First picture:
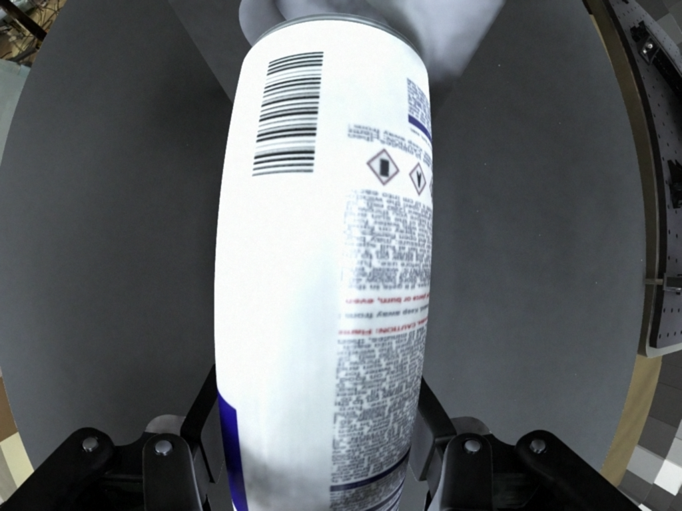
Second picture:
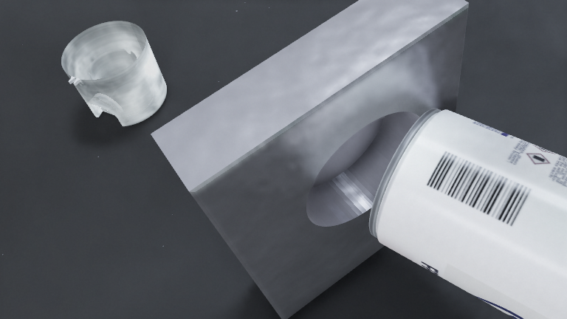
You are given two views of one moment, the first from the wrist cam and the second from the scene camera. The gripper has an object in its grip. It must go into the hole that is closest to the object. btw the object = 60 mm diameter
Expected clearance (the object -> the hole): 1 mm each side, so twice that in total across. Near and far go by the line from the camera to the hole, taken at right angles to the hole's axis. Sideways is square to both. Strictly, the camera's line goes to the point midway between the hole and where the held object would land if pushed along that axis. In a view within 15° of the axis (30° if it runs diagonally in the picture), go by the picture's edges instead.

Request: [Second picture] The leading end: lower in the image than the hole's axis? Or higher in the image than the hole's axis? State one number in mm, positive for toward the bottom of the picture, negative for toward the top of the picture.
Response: -10.7
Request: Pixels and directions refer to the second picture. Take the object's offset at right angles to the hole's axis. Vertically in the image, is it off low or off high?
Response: High
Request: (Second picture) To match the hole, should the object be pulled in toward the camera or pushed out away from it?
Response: Pulled in
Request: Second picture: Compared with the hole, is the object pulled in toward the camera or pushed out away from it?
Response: Pushed out
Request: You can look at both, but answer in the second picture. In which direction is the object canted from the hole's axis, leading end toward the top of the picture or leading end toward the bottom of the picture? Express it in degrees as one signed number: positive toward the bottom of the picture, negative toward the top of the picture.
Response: 18
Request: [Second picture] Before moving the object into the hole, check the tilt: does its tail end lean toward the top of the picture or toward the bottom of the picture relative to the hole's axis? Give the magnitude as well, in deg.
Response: 18° up
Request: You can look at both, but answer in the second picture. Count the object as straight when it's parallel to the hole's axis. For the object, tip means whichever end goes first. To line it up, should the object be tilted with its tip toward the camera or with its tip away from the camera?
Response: Tilt it 9° with its tip away from the camera.
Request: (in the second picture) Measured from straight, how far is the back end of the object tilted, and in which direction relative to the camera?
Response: 9°, away from the camera
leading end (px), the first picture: (334, 72)
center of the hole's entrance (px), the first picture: (315, 44)
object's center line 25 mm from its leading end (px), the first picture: (330, 138)
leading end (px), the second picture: (405, 173)
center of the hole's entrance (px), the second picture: (367, 172)
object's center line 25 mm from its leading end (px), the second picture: (462, 200)
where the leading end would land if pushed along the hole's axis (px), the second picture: (389, 157)
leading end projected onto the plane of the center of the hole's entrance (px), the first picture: (346, 53)
